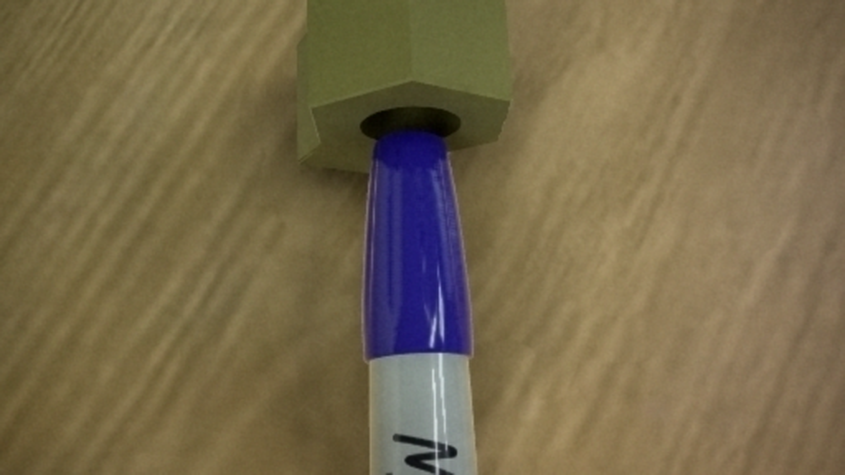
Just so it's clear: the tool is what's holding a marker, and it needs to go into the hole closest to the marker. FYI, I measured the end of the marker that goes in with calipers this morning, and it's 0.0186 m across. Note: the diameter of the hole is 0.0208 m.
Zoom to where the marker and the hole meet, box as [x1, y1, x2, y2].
[180, 15, 640, 475]
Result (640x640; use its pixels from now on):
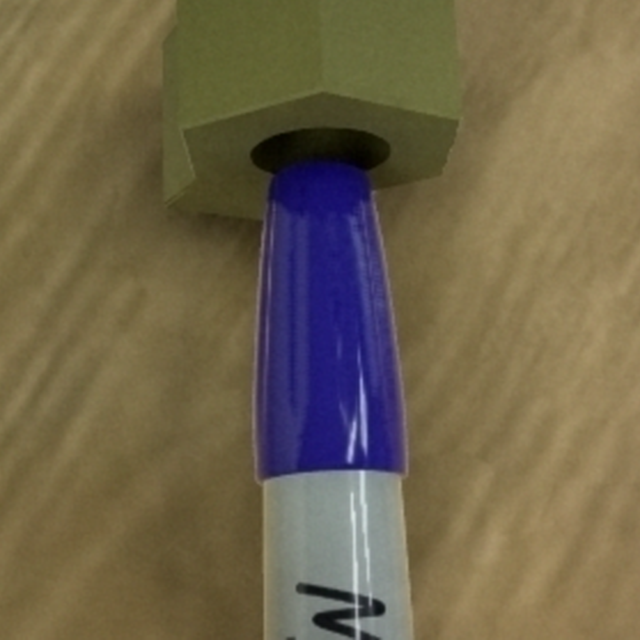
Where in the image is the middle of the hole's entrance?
[320, 154]
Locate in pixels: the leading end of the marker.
[319, 182]
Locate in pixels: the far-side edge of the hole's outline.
[321, 178]
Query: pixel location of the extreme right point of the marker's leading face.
[371, 180]
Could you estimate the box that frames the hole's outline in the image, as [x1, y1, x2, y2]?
[250, 127, 391, 178]
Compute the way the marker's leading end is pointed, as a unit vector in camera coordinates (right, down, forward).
[-0.04, -0.96, 0.28]
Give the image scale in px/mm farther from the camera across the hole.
2.5
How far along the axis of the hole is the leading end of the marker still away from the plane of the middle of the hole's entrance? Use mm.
2.8 mm
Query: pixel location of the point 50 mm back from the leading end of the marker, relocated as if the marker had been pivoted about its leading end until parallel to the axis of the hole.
[335, 522]
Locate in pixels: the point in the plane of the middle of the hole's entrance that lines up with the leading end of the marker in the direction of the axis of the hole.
[318, 164]
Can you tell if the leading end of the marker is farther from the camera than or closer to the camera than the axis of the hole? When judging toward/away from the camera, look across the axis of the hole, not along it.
farther
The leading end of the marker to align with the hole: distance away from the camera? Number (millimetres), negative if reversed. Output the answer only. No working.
-4.2
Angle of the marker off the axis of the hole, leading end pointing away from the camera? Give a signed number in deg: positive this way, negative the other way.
3
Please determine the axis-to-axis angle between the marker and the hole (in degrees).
3°
